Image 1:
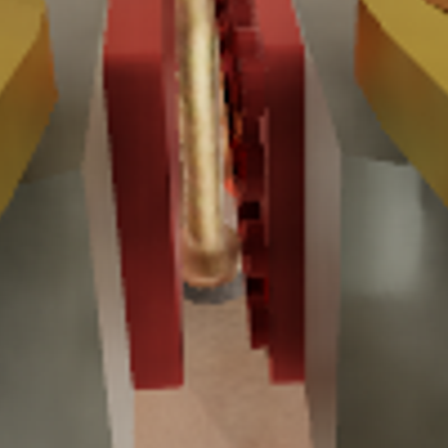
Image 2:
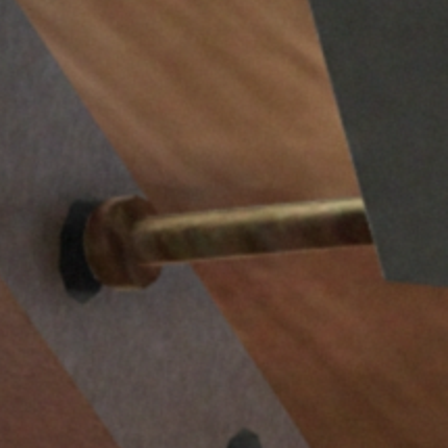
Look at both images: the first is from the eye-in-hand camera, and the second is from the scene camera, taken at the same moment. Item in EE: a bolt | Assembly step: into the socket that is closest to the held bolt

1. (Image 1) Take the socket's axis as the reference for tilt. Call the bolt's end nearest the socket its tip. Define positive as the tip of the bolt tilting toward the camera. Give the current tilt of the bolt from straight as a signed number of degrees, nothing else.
-10
